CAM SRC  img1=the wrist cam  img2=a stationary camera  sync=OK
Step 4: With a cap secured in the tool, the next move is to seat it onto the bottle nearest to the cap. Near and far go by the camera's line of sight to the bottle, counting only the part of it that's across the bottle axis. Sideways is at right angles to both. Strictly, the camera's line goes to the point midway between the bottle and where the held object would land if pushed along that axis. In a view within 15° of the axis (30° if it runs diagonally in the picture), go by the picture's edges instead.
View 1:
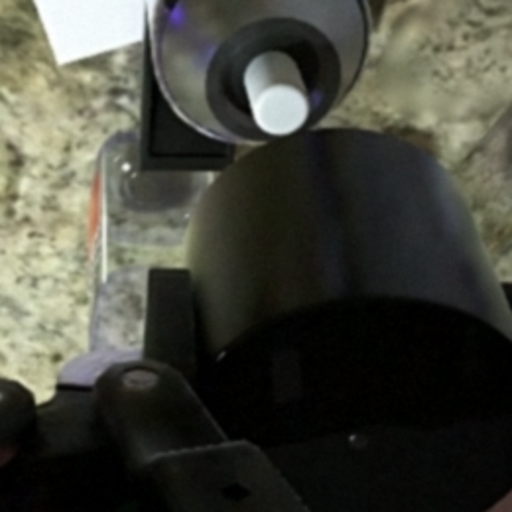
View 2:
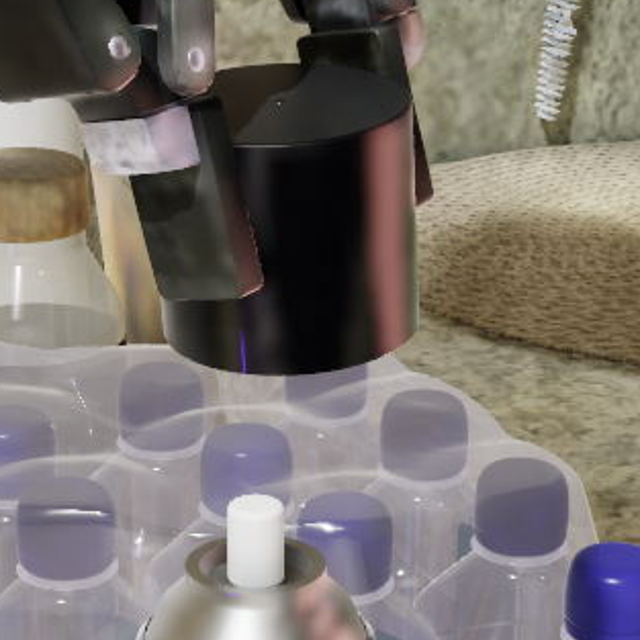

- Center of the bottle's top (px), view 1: (282, 111)
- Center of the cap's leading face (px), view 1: (326, 254)
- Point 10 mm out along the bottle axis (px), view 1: (289, 135)
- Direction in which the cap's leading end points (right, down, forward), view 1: [0.06, -0.59, 0.80]
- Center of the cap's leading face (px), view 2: (291, 323)
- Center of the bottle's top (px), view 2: (255, 503)
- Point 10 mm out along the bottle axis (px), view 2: (255, 459)
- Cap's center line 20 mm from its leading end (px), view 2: (286, 230)
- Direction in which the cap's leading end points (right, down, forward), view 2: [0.02, 0.88, 0.48]
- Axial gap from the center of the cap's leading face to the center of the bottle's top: 41 mm
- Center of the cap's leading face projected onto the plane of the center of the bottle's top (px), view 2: (291, 508)
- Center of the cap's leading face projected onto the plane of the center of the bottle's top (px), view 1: (290, 143)
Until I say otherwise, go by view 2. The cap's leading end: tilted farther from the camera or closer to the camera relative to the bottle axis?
Farther
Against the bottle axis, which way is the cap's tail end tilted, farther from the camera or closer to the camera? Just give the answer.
Closer
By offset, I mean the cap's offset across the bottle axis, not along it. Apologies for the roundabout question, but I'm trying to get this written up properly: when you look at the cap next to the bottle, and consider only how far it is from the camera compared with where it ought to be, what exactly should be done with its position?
Move it farther from the camera
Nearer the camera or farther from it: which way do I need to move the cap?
Farther from it.
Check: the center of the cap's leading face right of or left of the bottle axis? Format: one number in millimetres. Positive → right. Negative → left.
+8
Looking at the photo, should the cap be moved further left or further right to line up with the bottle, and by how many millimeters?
Further left, 8 mm
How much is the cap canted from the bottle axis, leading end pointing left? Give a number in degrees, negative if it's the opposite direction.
-3
